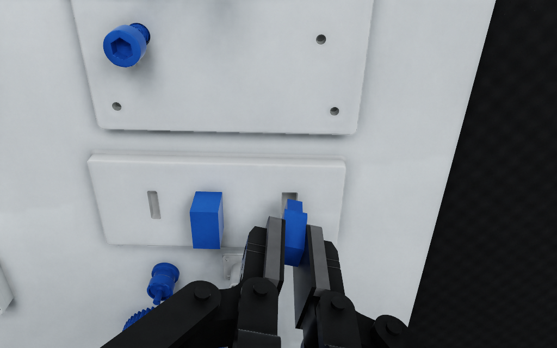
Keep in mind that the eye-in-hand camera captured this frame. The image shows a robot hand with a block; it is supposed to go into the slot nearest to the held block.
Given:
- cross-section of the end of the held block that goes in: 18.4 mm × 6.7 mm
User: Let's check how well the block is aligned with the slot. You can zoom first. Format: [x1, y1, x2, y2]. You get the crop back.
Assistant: [230, 180, 350, 300]
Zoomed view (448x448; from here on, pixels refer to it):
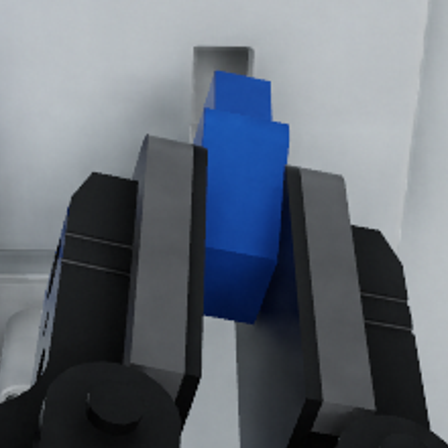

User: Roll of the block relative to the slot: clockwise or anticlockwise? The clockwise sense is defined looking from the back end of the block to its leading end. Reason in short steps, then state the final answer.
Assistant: Across its leading end, its midline runs from (196, 130) to (251, 141)
Matched to the slot, that would run from (195, 135) to (252, 136)
So it's rolled about 13° clockwise
Final answer: clockwise

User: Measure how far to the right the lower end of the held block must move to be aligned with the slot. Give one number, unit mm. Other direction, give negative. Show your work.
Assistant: Leading end at (223, 135), slot at (221, 110)
Gap along the axis ≈ 11.9 mm
Pushed straight in, it lands at (222, 78)
Its miss has a component of 1.6 px to the right
Scale that way ≈ 7.9 px/mm
Offset = 1.6 / 7.9 = 0.2 mm
Final answer: -0.2

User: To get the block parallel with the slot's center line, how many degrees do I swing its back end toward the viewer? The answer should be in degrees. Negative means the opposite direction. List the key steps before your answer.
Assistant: If it were straight, the block would be seen about 37° from end-on
It's seen about 38° from end-on
Its back end leans 38 - 37 = 1° away from the viewer, so its leading end points toward the viewer
Final answer: 1

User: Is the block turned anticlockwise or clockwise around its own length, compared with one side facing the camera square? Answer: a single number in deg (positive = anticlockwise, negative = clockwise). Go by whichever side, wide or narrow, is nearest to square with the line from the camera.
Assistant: -14

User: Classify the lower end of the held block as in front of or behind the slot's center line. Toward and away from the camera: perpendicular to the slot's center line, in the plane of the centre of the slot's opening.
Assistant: in front

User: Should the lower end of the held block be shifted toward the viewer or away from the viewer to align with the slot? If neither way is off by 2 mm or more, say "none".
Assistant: away

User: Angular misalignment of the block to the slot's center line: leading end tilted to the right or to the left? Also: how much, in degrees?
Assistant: right, 1 deg
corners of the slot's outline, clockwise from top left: (192, 48), (252, 48), (249, 169), (192, 169)
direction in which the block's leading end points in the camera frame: [0.02, -0.54, 0.84]
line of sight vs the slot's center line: 37 deg
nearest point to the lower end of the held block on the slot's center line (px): (222, 168)
